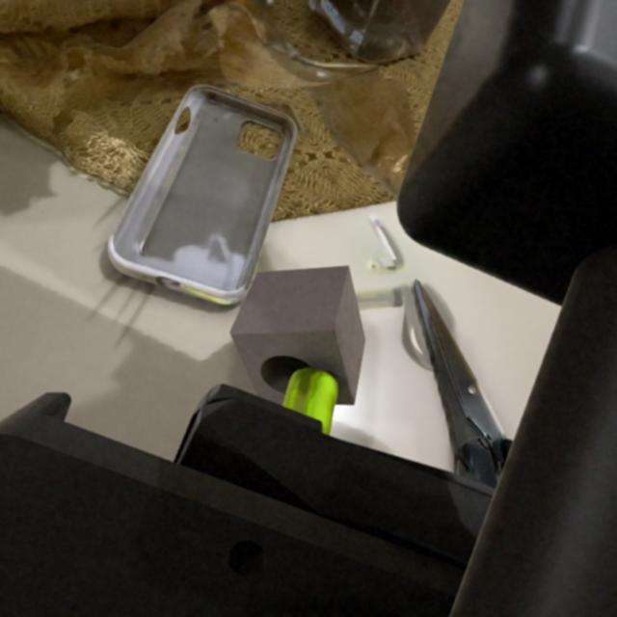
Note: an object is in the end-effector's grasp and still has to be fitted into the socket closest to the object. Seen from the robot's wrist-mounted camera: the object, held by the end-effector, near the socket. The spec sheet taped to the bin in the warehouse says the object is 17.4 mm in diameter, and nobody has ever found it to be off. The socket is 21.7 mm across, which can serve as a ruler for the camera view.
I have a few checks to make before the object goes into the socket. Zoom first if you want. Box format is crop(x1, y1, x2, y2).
crop(240, 280, 440, 480)
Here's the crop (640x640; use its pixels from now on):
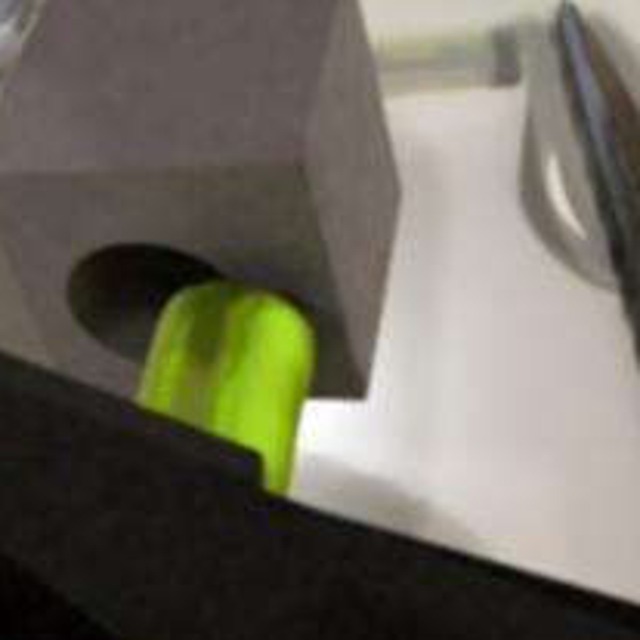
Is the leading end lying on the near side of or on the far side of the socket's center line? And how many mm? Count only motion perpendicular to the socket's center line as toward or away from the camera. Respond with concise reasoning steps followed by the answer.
Leading end at (239, 328), socket at (157, 308)
Gap along the axis ≈ 3.2 mm
Pushed straight in, it lands at (244, 307)
Its miss has a component of 24.6 px to the near side
Scale that way ≈ 5.65 px/mm
Offset = 24.6 / 5.65 = 4.4 mm
Answer: near side, 4.4 mm
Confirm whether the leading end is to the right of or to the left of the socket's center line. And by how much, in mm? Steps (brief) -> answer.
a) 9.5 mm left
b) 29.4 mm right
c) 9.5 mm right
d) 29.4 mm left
Leading end at (239, 328), socket at (157, 308)
Gap along the axis ≈ 3.2 mm
Pushed straight in, it lands at (244, 307)
Its miss has a component of 84.2 px right
Scale that way ≈ 8.85 px/mm
Offset = 84.2 / 8.85 = 9.5 mm
Answer: c
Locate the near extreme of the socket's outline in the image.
(172, 247)
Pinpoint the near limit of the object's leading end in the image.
(254, 279)
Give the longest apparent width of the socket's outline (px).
191 px
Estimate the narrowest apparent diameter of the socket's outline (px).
121 px
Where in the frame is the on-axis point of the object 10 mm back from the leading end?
(222, 399)
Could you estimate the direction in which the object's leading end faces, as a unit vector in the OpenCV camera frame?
[0.19, -0.65, 0.74]
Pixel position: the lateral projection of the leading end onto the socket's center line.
(150, 329)
